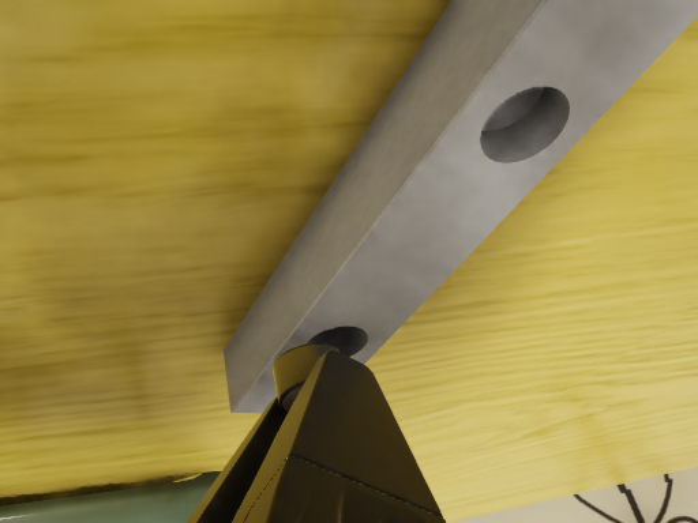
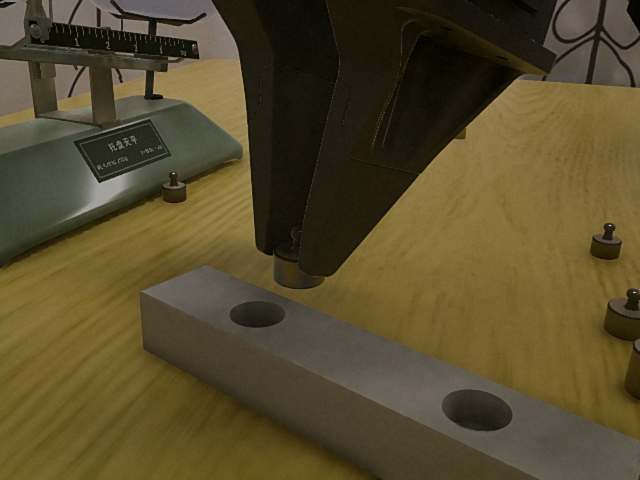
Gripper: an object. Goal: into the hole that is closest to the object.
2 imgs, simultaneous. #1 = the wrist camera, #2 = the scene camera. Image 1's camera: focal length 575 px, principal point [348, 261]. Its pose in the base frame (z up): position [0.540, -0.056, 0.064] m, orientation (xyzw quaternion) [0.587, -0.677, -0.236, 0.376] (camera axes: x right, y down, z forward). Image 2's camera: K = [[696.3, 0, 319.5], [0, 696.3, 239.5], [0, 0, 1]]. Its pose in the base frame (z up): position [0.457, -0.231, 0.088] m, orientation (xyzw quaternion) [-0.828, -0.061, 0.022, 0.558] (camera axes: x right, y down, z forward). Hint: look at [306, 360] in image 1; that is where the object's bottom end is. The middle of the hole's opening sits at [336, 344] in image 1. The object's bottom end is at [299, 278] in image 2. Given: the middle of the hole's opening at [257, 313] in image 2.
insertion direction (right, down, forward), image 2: [-0.03, 0.93, 0.38]
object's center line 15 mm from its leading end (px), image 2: [300, 228]
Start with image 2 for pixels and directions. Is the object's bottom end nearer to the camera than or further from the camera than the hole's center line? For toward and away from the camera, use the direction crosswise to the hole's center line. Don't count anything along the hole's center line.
further
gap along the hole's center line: 8.1 mm
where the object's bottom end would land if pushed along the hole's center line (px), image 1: [299, 328]
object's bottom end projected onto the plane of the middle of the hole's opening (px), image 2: [298, 304]
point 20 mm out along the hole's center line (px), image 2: [257, 246]
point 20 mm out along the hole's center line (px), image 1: [356, 424]
